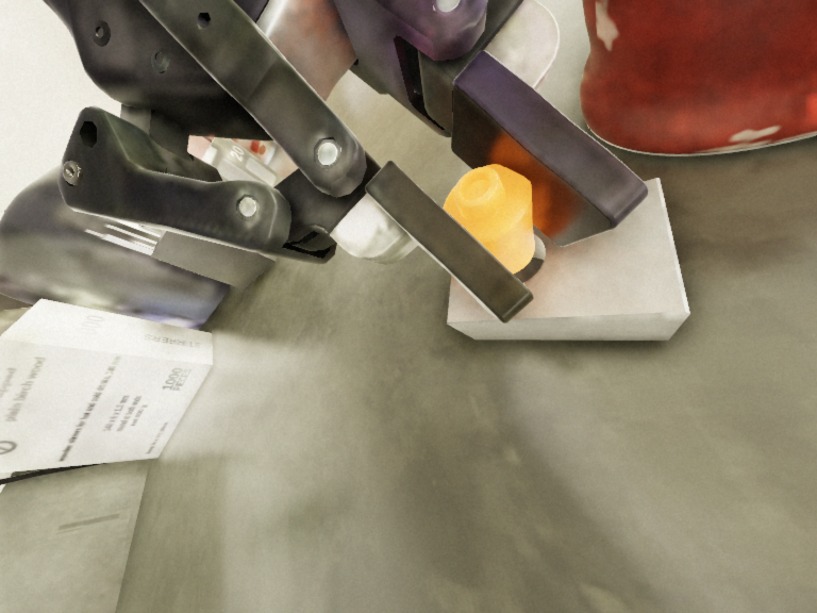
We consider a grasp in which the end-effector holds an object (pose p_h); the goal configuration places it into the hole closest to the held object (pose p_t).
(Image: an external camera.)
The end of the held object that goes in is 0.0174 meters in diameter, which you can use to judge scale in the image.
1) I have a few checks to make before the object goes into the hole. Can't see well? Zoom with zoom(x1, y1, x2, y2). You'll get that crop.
zoom(420, 170, 580, 330)
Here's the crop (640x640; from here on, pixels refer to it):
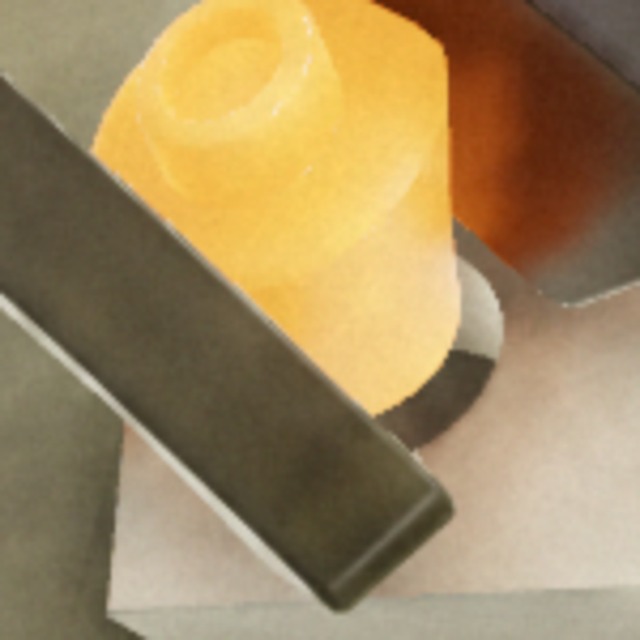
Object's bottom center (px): (337,322)
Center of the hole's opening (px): (362,354)
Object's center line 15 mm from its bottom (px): (286,211)
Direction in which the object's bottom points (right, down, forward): [0.53, 0.24, 0.81]
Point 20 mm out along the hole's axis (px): (263,196)
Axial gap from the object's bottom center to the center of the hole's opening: 5 mm
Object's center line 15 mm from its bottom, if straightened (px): (259,199)

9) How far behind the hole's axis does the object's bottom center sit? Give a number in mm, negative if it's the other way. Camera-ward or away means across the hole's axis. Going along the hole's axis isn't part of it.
0

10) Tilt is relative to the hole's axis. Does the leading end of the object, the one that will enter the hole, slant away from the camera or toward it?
away

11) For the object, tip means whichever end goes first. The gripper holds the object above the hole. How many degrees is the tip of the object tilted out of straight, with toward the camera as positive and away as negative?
-7°

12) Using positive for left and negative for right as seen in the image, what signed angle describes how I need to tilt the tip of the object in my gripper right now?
-3°

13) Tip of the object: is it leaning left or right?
Left.
